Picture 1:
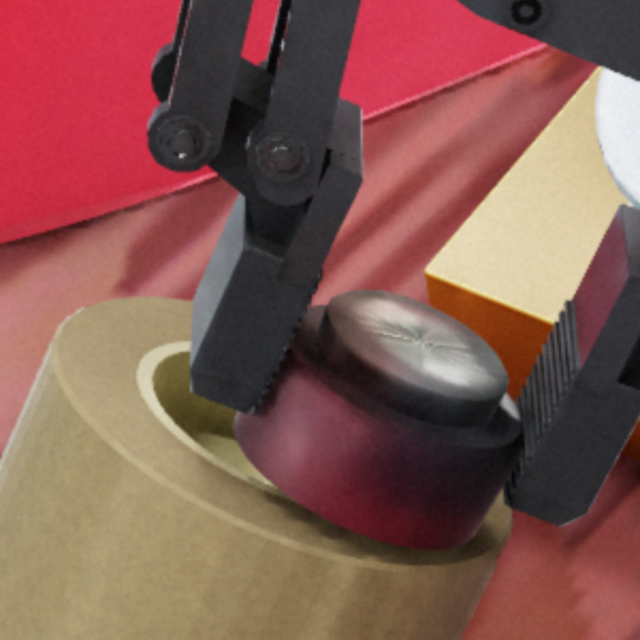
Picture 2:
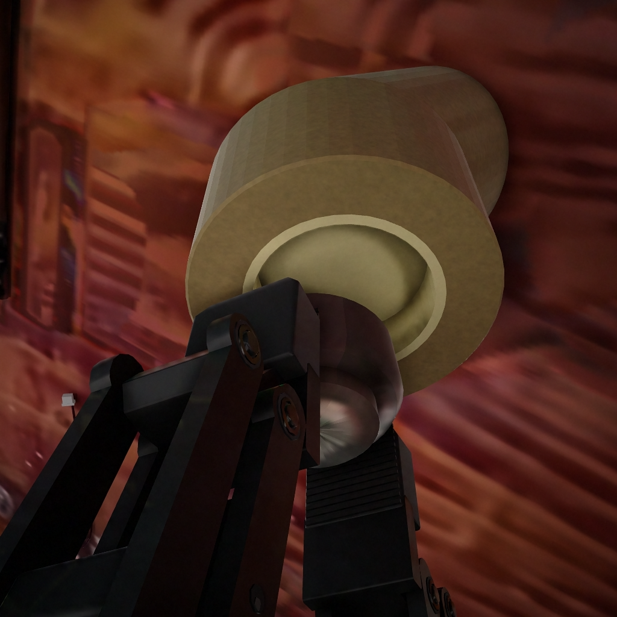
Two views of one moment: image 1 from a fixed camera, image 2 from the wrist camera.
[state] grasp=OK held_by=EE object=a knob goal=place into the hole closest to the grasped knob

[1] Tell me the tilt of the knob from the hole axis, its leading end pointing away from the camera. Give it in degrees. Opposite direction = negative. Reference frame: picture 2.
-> -1.0

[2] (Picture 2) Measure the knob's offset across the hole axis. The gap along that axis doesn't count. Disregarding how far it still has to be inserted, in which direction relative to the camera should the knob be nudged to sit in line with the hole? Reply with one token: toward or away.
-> toward

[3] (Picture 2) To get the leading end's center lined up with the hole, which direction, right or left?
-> Right

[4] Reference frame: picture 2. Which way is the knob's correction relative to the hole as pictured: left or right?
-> Right
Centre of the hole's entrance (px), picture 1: (285, 427)
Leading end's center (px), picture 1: (356, 473)
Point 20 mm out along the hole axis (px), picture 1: (356, 271)
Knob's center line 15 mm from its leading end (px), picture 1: (412, 356)
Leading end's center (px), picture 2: (312, 354)
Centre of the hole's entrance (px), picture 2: (343, 302)
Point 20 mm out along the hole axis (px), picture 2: (348, 387)
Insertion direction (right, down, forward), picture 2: [0.01, -0.63, 0.77]
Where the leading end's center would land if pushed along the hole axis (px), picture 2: (312, 347)
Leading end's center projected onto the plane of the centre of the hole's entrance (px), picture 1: (349, 488)
